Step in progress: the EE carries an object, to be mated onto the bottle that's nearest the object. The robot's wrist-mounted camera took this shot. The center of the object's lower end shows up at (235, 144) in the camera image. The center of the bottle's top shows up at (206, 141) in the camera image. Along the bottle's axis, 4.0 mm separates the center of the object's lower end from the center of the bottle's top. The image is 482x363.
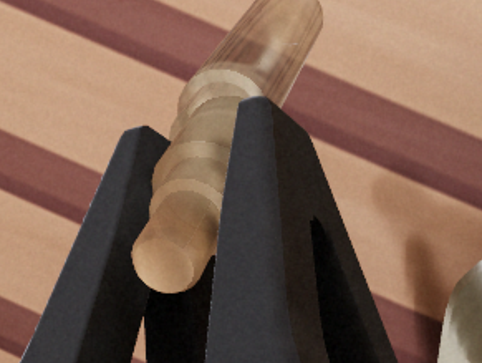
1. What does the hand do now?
Swing the object's rear end 3 degrees right and 6 degrees up in the image, pivoting on its leading end. Shift the object 5 mm left and 2 mm down in the image. Then guide it straight on.

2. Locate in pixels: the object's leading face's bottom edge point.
(236, 191)

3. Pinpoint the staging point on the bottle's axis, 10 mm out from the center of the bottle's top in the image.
(187, 169)

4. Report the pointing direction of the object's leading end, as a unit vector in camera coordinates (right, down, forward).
[0.27, -0.39, 0.88]

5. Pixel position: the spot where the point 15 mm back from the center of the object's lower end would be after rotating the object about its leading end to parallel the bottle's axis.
(207, 190)

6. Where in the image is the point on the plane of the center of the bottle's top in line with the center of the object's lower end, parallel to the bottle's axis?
(241, 133)
